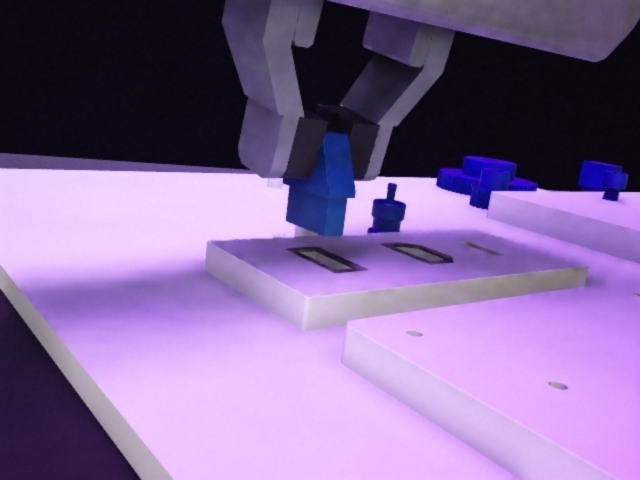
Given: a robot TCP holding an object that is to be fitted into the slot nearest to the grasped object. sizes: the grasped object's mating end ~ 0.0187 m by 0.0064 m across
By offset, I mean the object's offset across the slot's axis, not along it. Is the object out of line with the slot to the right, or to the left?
left
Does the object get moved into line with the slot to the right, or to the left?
right
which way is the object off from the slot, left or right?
left
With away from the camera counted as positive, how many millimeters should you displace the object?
-2.3 mm
